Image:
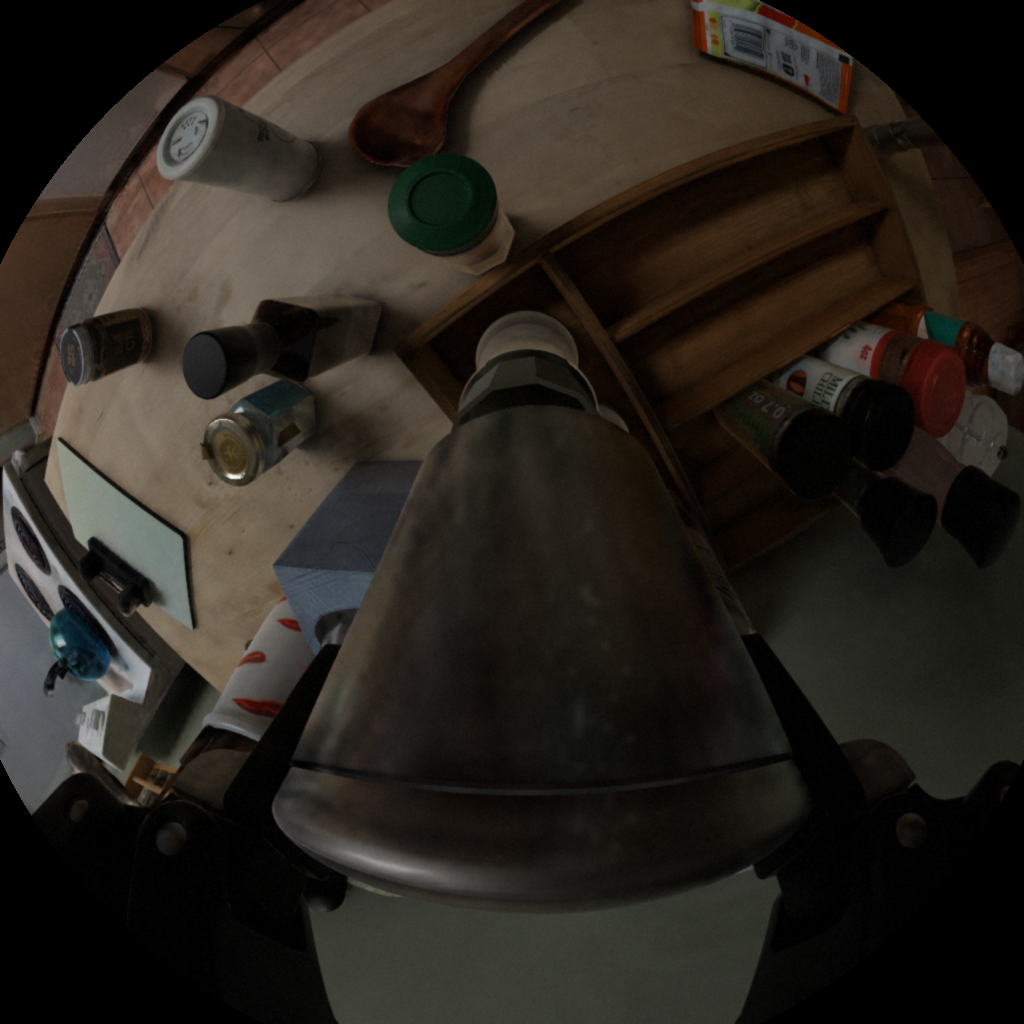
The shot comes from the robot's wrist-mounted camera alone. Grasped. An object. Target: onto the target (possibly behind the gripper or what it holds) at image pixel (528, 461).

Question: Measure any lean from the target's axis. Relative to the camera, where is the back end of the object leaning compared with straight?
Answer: Away from the camera

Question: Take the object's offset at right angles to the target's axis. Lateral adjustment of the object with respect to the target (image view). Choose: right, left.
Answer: Left

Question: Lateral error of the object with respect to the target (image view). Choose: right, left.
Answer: Right
